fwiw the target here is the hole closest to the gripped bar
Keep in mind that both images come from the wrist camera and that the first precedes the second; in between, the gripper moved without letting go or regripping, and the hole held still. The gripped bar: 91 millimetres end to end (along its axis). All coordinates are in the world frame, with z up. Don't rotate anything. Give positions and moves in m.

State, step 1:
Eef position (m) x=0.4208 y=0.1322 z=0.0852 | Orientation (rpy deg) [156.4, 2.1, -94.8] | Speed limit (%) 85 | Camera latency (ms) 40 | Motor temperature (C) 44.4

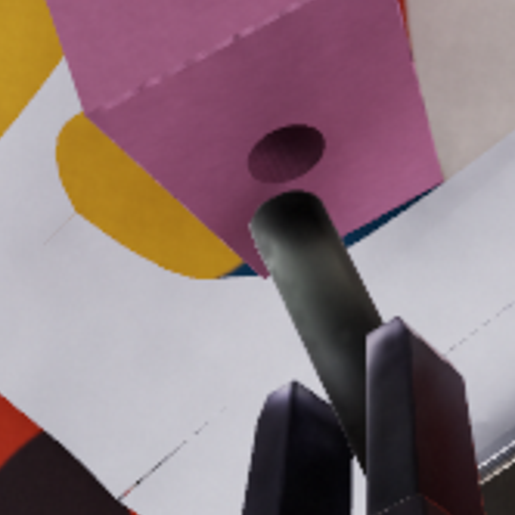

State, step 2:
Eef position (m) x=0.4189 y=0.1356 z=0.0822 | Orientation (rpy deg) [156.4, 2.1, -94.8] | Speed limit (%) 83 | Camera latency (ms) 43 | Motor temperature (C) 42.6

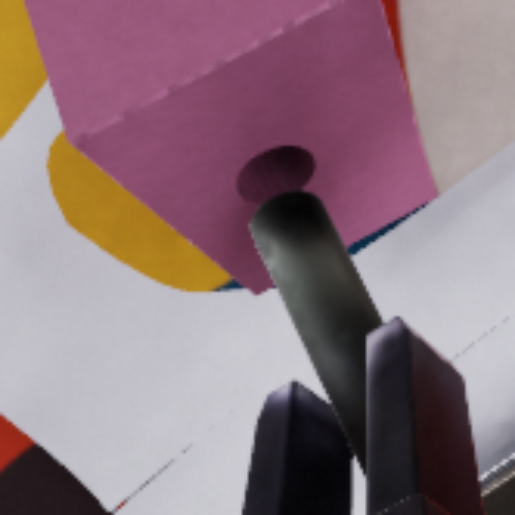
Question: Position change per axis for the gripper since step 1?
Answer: x=-0.0019 y=0.0034 z=-0.0030
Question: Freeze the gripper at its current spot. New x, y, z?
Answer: x=0.4189 y=0.1356 z=0.0822
